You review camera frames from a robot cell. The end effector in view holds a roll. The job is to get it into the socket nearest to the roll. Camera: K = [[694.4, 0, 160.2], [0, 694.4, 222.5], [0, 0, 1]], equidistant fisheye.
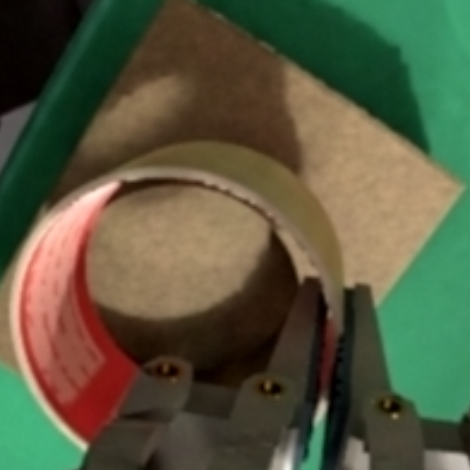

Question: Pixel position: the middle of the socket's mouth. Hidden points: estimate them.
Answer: (178, 305)

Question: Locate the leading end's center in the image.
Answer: (207, 277)

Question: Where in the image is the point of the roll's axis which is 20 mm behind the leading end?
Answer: (193, 299)

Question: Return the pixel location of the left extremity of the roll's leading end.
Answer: (80, 247)

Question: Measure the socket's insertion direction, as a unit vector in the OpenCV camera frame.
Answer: [0.11, -0.29, 0.95]

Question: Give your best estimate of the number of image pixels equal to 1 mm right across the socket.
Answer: 2.9

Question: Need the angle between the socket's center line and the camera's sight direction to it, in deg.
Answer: 24

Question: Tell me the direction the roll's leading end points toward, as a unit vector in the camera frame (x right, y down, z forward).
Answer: [0.25, -0.22, 0.94]

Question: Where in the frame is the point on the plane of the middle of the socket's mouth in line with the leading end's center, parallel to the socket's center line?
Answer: (210, 250)

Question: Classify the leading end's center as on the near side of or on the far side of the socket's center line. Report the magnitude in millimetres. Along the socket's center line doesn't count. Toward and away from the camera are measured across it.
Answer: 21.4 mm to the near side

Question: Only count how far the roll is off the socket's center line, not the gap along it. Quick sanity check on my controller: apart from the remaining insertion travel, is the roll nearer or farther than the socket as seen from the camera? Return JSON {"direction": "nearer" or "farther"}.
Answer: {"direction": "nearer"}

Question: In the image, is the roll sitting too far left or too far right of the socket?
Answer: Right

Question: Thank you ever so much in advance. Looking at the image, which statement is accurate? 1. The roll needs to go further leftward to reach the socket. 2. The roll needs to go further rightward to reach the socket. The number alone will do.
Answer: 1

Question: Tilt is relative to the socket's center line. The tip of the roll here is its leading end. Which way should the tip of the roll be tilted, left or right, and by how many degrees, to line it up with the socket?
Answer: Left, 9 degrees

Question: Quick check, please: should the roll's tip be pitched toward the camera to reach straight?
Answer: Yes

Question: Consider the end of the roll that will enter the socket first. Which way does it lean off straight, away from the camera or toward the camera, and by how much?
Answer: Away from the camera, 3°
